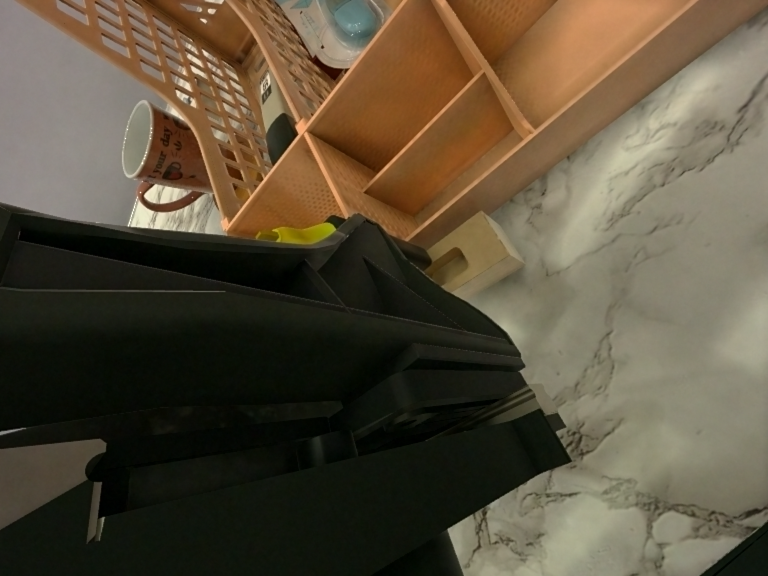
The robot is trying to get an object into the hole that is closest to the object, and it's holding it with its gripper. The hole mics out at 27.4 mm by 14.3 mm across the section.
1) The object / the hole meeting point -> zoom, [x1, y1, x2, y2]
[340, 200, 500, 360]
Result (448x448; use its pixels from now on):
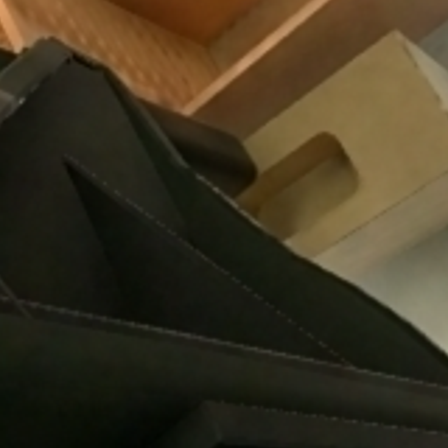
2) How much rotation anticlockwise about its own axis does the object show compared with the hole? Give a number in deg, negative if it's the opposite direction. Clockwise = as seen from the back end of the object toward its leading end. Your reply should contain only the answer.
+5
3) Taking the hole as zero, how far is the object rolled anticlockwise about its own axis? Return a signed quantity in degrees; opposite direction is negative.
+5
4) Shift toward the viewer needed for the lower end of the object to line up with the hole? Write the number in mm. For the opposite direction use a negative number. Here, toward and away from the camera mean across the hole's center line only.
+17.4
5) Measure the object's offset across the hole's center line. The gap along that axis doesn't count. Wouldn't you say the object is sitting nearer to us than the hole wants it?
No
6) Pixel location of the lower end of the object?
(208, 191)
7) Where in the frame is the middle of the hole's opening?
(289, 195)
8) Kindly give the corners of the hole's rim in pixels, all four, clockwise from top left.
(218, 203), (329, 124), (367, 187), (250, 264)
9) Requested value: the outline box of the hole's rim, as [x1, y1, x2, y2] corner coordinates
[218, 124, 367, 264]
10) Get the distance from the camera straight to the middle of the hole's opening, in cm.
17.9 cm
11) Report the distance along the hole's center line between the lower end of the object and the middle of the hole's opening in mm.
0.5 mm
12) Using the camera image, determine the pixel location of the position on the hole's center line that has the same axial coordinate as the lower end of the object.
(288, 195)
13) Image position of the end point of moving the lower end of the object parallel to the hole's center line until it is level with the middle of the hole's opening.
(209, 192)
